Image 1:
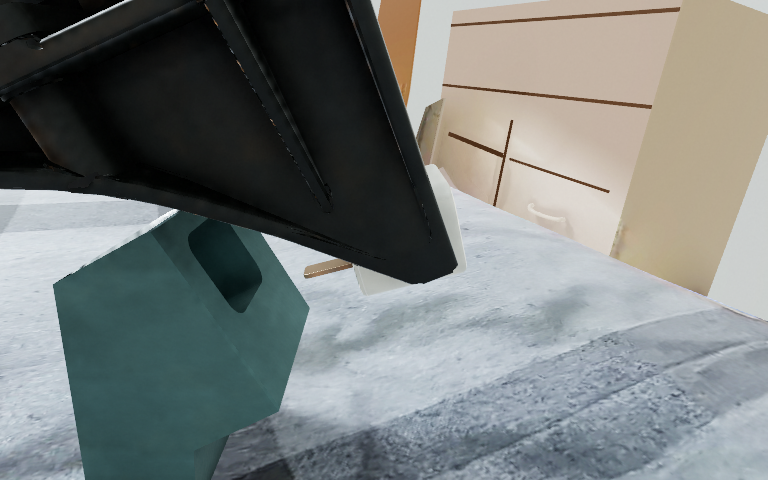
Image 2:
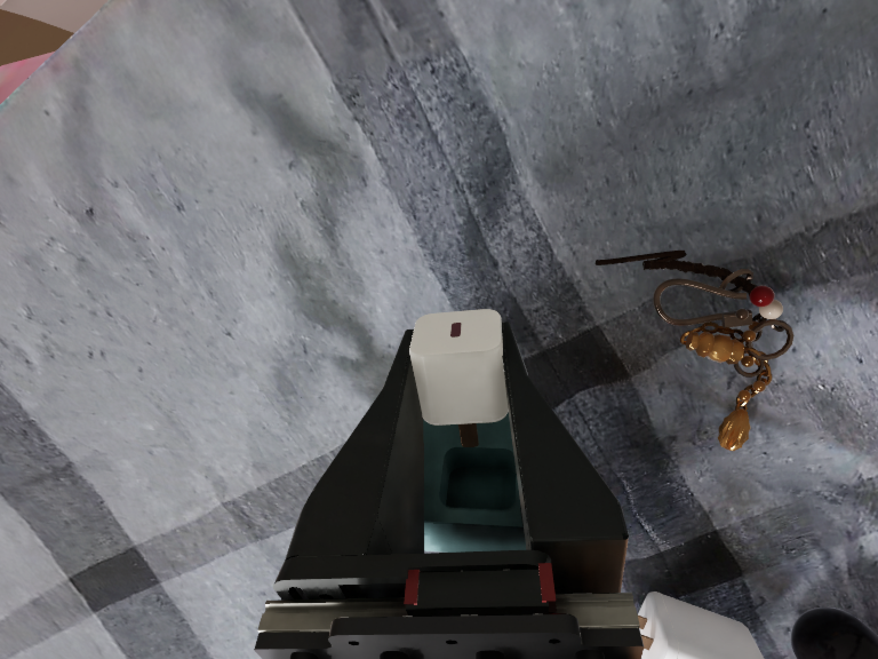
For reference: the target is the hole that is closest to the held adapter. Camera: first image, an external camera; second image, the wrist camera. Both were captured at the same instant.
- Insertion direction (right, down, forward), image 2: [0.14, 0.70, 0.70]
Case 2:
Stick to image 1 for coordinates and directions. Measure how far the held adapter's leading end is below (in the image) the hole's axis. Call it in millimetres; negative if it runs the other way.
7.3
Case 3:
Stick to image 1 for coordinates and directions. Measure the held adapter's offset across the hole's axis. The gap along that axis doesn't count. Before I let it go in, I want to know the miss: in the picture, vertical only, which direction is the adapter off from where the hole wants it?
Down
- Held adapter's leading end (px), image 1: [297, 253]
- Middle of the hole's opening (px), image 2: [478, 477]
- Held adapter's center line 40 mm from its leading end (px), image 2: [457, 342]
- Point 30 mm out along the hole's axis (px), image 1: [320, 211]
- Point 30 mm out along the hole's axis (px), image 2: [470, 433]
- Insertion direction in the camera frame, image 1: [-0.88, 0.45, 0.14]
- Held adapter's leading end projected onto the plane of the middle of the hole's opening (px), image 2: [475, 458]
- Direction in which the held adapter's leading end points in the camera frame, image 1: [-0.97, 0.24, 0.04]
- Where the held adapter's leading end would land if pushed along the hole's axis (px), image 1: [246, 280]
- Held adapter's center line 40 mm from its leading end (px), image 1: [434, 219]
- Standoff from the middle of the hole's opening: 17.4 mm
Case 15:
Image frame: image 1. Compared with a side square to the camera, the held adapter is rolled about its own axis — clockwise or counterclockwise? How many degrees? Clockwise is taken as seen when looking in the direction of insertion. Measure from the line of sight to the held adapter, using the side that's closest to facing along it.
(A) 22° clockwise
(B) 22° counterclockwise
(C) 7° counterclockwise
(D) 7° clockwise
B
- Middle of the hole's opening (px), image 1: [229, 260]
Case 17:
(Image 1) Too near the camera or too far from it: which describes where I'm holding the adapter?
Too far from it.
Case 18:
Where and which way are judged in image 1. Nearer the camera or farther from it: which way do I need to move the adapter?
Nearer the camera.
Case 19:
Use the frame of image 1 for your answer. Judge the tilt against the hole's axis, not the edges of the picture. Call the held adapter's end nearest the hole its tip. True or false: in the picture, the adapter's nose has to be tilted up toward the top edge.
False
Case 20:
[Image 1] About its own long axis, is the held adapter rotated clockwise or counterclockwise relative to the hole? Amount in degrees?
Counterclockwise, 4°
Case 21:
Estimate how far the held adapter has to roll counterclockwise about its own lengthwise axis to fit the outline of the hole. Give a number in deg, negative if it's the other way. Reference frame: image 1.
-4
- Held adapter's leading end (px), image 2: [470, 433]
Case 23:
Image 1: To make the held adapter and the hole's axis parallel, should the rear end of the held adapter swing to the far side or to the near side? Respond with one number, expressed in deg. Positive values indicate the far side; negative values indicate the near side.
-5
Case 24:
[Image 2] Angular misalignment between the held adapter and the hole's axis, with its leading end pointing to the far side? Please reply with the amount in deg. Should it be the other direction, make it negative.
-14
